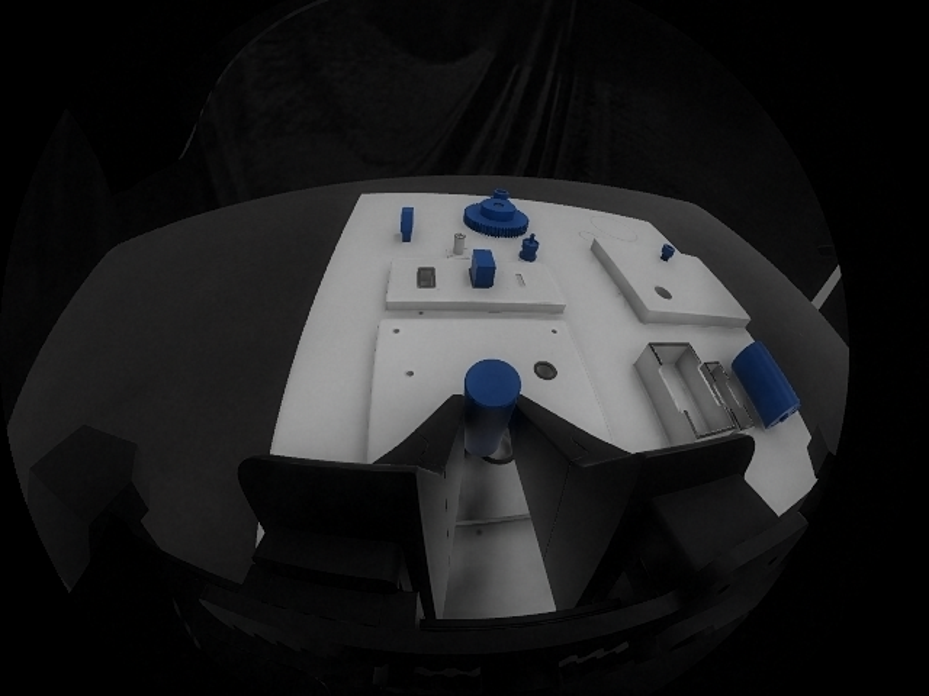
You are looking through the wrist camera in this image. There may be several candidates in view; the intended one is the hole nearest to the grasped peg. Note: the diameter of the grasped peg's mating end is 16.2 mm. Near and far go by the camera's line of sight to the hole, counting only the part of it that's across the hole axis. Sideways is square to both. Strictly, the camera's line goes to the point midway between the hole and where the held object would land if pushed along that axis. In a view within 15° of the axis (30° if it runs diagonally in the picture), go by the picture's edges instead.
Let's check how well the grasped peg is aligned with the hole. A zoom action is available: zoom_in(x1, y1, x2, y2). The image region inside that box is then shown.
zoom_in(370, 320, 560, 510)
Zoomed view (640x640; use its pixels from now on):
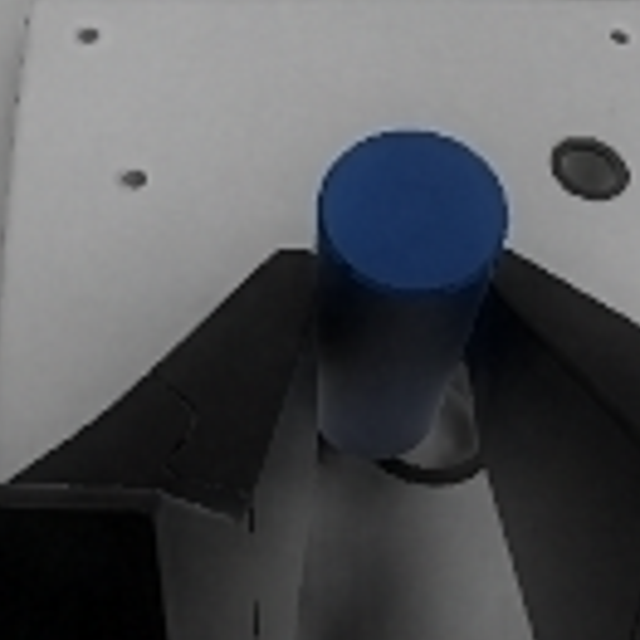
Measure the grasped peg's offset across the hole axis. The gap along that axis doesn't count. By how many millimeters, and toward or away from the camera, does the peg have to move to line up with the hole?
2.9 mm away from the camera.
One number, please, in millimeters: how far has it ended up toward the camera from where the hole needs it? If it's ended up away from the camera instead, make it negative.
+2.9 mm
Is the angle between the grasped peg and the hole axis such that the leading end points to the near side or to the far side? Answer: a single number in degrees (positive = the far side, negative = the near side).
+9.0
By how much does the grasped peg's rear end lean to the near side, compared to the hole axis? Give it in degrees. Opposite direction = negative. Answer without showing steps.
+9.0
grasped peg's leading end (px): (374,398)
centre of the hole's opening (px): (429,406)
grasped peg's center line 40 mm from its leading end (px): (402,257)
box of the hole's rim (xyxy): [362, 348, 495, 468]
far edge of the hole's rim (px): (448,352)
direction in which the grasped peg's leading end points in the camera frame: [-0.02, 0.57, 0.82]
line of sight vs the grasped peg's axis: 19.1°
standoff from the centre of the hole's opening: 2.5 mm
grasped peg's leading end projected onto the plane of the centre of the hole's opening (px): (371,407)
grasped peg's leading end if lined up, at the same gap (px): (433,397)
